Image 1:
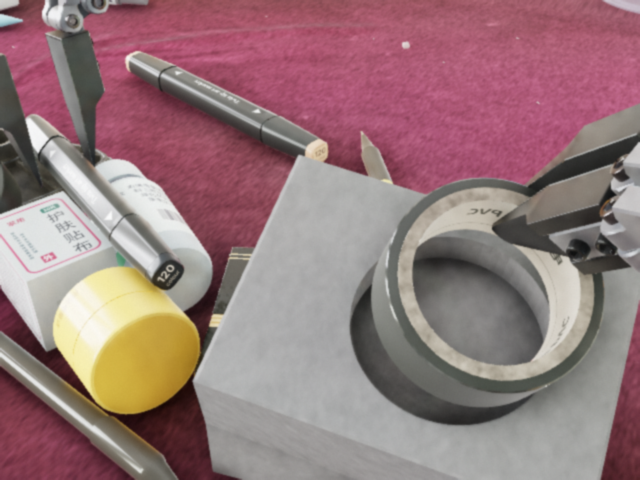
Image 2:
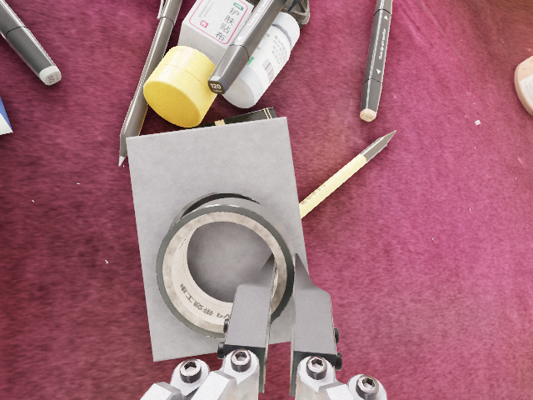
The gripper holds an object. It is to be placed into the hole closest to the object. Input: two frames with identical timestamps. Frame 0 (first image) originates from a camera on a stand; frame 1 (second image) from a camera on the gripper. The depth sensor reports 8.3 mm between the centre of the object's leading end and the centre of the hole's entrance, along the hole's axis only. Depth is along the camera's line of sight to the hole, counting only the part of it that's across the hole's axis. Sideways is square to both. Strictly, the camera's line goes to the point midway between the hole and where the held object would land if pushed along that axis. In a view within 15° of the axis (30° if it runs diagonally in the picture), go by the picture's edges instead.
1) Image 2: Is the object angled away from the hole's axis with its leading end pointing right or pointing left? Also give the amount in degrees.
5° right
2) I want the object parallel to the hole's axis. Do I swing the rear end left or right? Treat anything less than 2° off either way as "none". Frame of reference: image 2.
right
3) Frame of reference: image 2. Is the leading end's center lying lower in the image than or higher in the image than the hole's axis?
lower
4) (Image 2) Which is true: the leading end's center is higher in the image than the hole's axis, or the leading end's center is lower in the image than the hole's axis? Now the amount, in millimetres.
2.9 mm lower
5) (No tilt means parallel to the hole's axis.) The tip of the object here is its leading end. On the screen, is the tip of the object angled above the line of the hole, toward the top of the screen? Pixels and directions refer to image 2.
Yes
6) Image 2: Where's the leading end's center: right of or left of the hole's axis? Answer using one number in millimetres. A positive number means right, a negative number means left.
4.9
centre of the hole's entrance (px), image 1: (452, 325)
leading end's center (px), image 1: (473, 303)
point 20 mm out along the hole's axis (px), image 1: (462, 294)
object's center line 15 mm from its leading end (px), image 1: (489, 287)
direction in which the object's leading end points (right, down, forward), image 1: [-0.12, 0.34, 0.93]
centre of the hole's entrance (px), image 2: (224, 250)
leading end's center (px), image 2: (232, 258)
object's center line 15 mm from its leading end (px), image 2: (227, 268)
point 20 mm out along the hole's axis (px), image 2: (219, 255)
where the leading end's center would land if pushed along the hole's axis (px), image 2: (233, 256)
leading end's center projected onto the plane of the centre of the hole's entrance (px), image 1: (468, 316)
